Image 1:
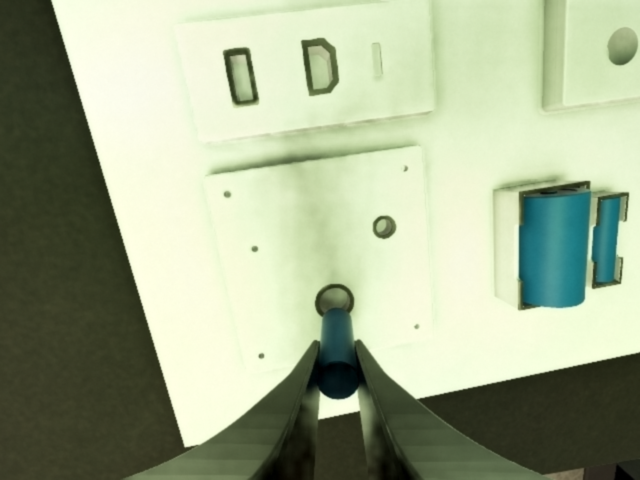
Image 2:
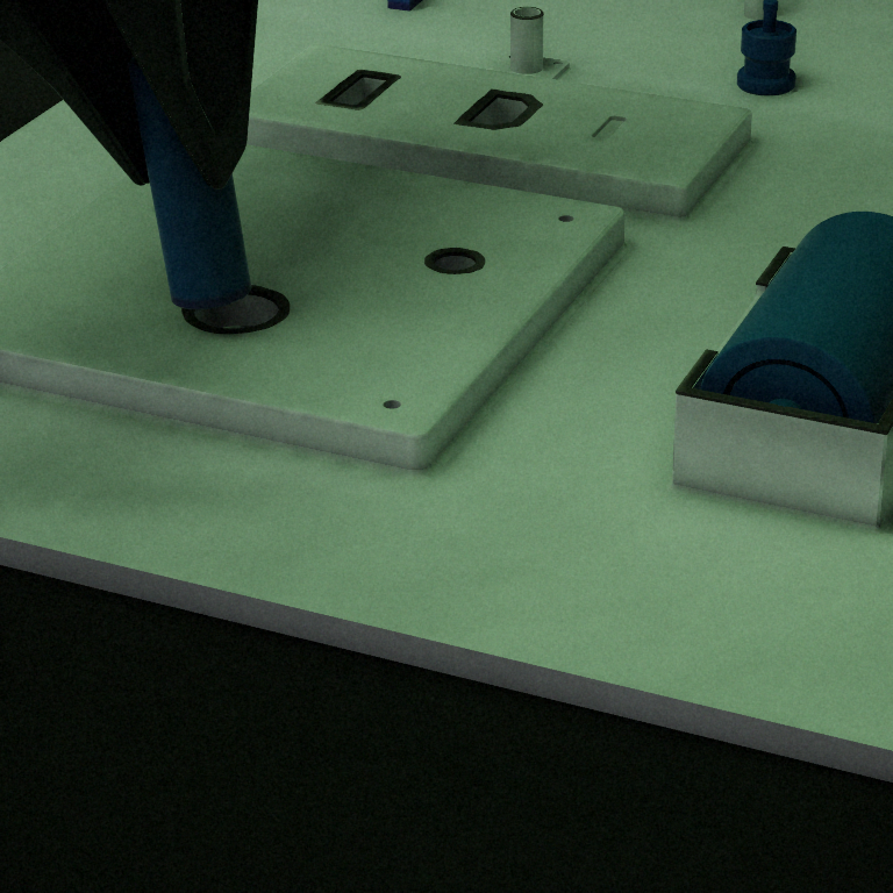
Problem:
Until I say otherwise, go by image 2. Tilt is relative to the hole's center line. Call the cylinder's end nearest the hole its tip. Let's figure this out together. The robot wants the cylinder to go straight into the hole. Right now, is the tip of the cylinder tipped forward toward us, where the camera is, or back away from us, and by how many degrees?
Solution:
Forward toward us, 7 degrees.
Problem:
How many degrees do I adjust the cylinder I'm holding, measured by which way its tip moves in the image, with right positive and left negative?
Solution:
-6°
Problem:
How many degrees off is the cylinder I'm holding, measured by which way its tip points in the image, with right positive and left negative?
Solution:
6°
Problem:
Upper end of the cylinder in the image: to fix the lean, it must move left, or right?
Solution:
right
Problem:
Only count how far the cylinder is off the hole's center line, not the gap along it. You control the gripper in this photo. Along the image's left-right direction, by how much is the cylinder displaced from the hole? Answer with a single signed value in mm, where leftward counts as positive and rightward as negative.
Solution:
+4.7 mm
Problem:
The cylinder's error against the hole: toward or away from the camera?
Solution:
Toward
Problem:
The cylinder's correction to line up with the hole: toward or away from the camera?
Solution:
Away
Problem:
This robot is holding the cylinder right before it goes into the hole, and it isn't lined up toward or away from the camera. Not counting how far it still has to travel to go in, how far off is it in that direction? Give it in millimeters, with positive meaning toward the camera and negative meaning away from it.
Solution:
+6.3 mm
